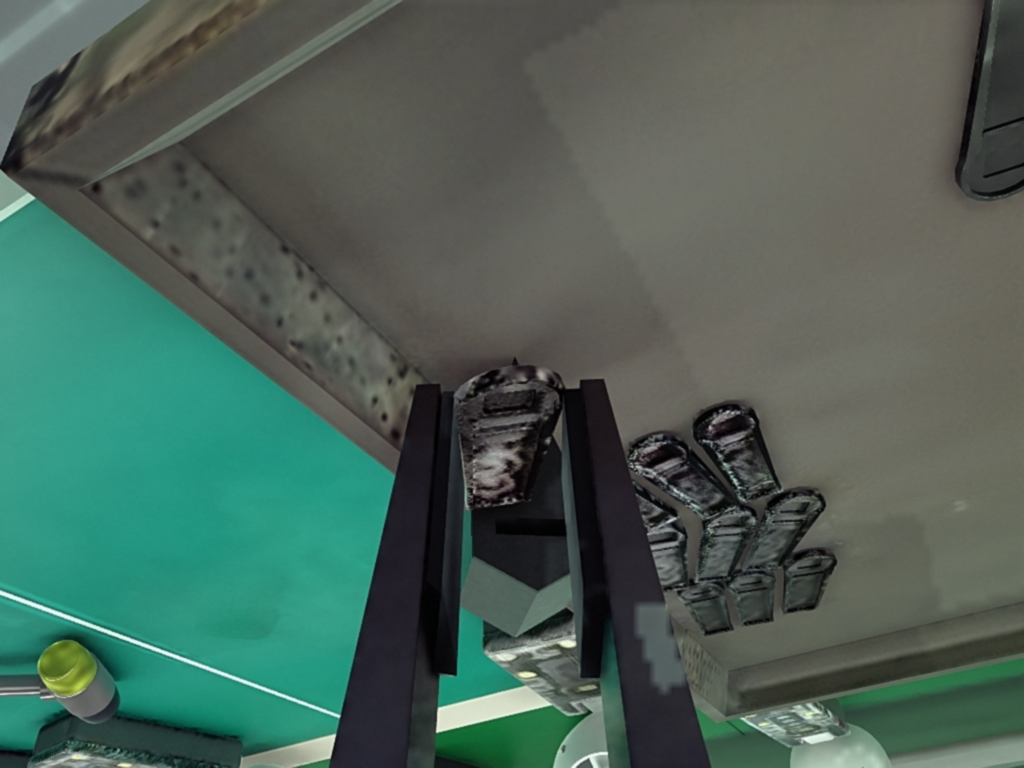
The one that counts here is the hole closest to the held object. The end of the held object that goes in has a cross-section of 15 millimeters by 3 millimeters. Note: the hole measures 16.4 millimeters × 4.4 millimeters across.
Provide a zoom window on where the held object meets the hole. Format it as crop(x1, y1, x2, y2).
crop(370, 320, 640, 590)
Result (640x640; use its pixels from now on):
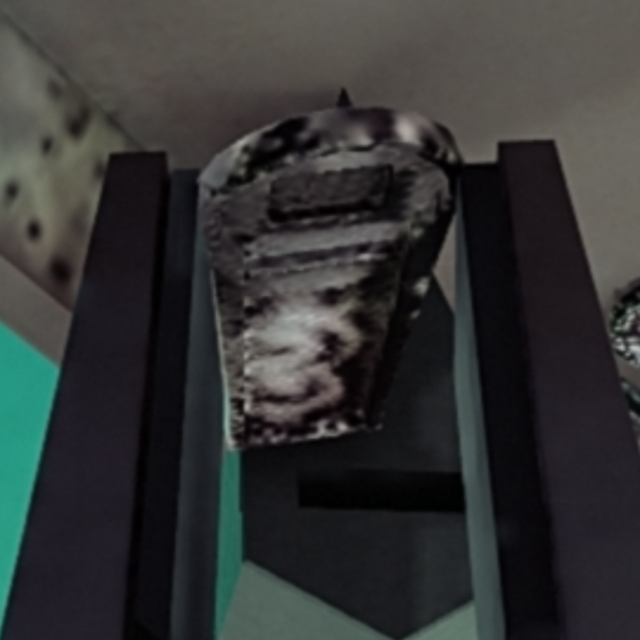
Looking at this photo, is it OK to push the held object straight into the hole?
No. Swing the held object's back end 4° to the right and 13° away from the viewer, pivoting on its leading end. Roll it 8° clockwise, as seen from its back end. Move the held object 9.2 mm to the right and 1.9 mm toward the viewer. Then guide it straight in.
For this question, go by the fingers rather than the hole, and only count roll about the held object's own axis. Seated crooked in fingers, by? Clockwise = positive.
-9°
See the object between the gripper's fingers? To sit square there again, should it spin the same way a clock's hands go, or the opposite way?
It should spin the same way as a clock's hands, by 9°.
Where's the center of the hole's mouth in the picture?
(382, 489)
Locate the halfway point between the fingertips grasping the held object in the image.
(337, 274)
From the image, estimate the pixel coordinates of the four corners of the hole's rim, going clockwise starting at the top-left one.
(296, 466), (464, 472), (469, 513), (298, 507)
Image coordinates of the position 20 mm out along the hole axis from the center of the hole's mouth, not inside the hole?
(432, 373)
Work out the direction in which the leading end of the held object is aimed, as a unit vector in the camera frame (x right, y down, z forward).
[-0.06, 0.50, 0.87]
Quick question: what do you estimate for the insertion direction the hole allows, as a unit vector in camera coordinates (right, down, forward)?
[-0.20, 0.64, 0.74]
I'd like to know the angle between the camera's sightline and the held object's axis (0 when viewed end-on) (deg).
21°
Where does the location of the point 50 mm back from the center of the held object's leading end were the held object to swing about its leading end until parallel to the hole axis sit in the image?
(425, 70)
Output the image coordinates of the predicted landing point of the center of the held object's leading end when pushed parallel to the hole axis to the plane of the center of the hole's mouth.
(298, 437)
